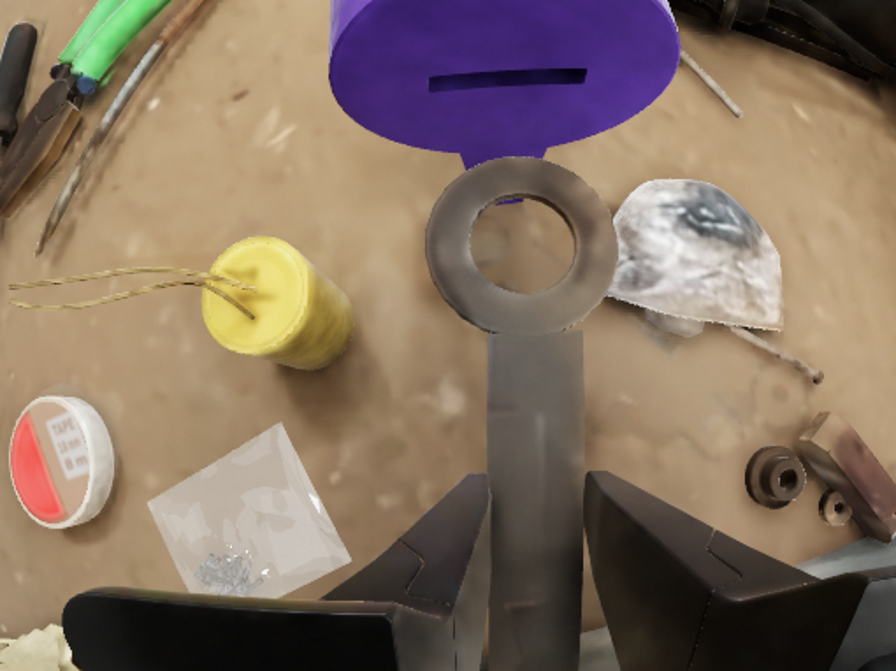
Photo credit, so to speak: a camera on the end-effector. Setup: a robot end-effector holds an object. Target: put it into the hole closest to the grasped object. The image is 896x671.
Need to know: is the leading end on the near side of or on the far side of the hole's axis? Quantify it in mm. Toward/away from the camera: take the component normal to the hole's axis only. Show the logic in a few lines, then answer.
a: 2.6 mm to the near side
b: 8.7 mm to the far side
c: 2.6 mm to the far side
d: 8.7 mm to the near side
Leading end at [518, 159], hole at [507, 78]
Gap along the axis ≈ 28.0 mm
Pushed straight in, it lands at [504, 58]
Its miss has a component of 20.3 px to the near side
Scale that way ≈ 2.33 px/mm
Offset = 20.3 / 2.33 = 8.7 mm
=> d
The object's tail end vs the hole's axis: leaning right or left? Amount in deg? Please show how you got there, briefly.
Leading end at [518, 159]
50 mm back along its center line: [526, 392]
If it were straight, that would be at [544, 391]
The difference has a component of 18.0 px left
At about 5.07 px/mm, that's 18.0 / 5.07 = 3.6 mm
Its tail end leans asin(3.6 / 50) = 4° that way, so its leading end points right
=> 4° left
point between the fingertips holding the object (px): [530, 497]
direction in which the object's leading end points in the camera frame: [-0.01, -1.00, -0.05]
